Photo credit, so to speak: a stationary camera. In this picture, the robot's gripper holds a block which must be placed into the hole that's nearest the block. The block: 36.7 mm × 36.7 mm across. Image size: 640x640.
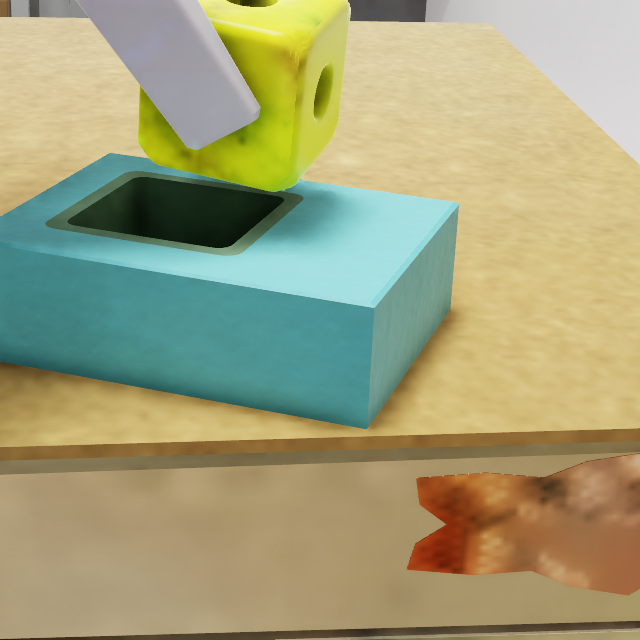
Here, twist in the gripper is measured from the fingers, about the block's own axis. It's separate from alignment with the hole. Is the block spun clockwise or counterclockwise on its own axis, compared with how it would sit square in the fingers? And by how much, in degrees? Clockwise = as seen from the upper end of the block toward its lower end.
1° counterclockwise

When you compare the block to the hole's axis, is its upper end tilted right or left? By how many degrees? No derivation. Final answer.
2° right

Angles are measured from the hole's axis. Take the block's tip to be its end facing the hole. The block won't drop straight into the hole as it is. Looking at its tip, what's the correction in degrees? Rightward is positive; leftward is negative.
+2°

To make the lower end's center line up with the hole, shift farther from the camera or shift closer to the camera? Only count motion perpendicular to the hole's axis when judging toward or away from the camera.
closer

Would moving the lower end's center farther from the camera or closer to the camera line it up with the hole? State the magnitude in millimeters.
6 mm closer

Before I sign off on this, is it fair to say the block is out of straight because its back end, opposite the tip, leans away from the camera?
No

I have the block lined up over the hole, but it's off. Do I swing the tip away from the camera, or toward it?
Toward the camera.

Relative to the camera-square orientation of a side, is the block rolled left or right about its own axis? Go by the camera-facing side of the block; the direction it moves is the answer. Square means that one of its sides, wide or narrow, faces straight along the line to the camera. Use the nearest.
left
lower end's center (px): [239, 150]
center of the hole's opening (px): [179, 210]
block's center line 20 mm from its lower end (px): [245, 68]
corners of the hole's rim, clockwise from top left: [61, 223], [137, 175], [288, 197], [226, 249]
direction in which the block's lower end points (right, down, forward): [-0.09, 0.84, 0.53]
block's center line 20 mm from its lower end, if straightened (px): [241, 63]
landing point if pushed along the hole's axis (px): [238, 202]
